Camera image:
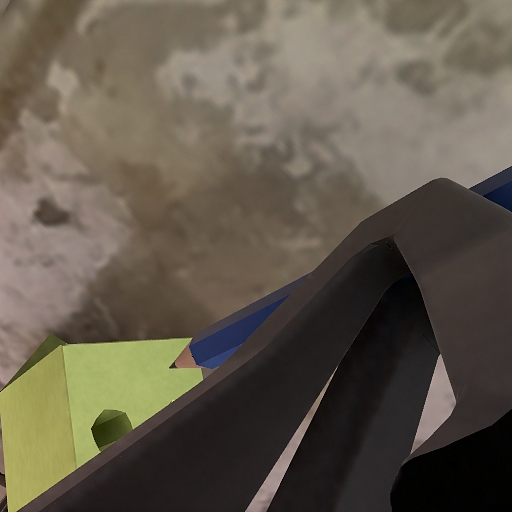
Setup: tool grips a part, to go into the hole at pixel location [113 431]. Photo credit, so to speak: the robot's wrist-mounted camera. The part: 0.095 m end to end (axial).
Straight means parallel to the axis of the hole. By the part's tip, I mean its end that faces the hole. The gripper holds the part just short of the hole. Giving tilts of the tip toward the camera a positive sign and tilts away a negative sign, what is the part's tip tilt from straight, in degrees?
+6°
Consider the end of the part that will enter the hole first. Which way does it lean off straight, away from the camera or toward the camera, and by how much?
Toward the camera, 6°
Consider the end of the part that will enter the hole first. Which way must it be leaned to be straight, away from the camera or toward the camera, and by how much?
Away from the camera, 6°
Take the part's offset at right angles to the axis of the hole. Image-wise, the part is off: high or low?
High
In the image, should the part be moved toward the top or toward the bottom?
Bottom
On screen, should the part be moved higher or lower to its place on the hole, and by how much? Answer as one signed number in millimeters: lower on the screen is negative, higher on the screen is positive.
-7 mm
